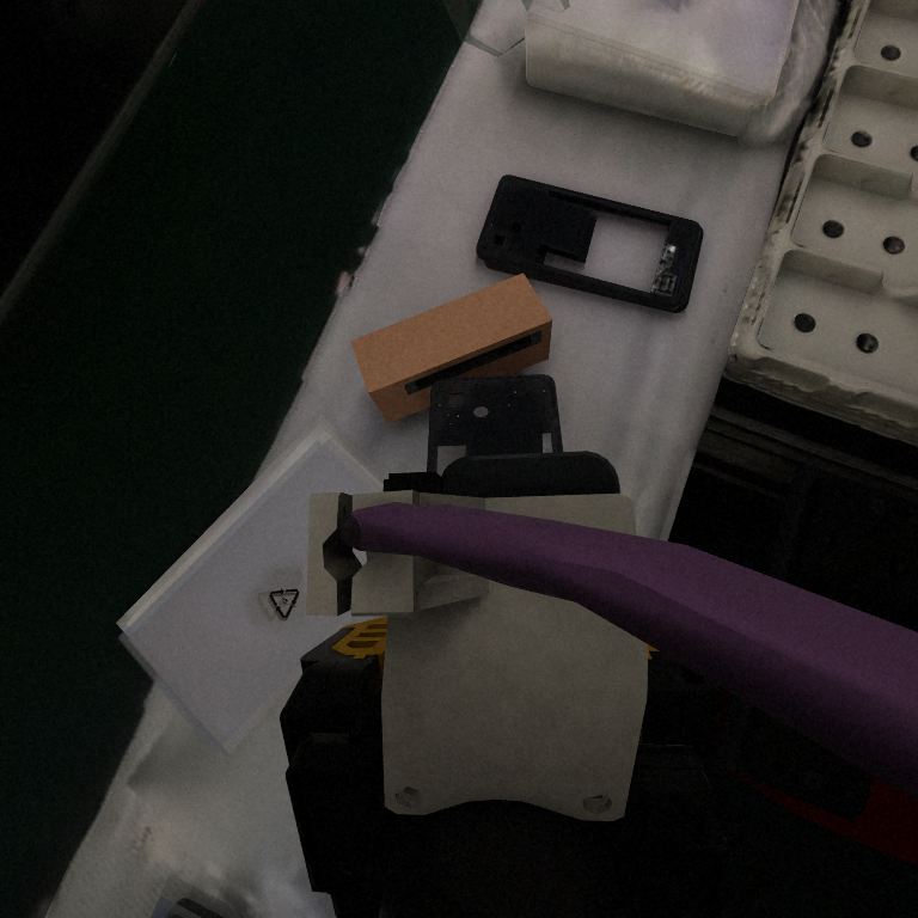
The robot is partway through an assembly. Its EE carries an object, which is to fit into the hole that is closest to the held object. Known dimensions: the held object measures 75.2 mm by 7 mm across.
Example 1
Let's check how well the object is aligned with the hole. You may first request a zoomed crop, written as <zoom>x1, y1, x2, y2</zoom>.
<zoom>370, 270, 580, 480</zoom>
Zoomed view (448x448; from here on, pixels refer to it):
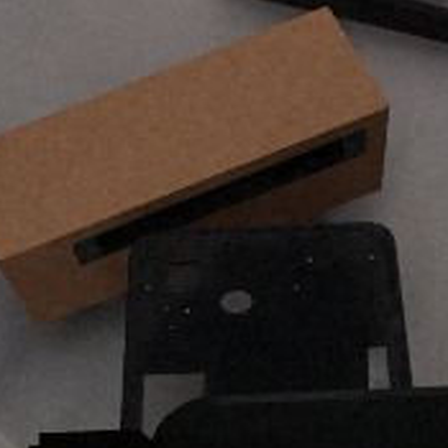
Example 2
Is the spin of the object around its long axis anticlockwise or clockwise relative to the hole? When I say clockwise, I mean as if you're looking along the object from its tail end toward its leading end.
Clockwise
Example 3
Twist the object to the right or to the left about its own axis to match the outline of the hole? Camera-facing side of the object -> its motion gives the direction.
Left
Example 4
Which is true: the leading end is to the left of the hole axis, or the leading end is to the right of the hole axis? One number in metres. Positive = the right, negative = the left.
0.0055
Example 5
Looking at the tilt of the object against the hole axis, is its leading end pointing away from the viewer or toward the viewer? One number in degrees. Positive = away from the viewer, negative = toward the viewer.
8
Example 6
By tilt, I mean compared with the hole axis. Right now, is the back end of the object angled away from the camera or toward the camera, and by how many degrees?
Toward the camera, 8 degrees
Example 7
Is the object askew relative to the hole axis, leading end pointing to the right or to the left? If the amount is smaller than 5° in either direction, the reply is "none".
Right
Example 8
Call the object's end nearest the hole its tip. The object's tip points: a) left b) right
b
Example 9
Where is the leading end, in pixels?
(260, 231)
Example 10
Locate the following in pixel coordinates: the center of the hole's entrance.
(221, 197)
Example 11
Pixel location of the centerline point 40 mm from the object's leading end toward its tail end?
(264, 350)
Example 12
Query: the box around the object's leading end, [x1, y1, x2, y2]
[139, 217, 383, 245]
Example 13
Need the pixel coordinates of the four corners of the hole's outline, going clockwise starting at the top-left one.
(94, 237), (344, 138), (343, 160), (101, 256)
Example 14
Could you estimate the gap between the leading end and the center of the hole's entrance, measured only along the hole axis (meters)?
0.0158 m
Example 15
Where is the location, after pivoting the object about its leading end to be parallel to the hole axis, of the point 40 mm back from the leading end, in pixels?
(317, 344)
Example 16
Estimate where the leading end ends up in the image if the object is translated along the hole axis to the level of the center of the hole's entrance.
(239, 191)
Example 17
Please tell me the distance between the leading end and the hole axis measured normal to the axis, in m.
0.0057 m
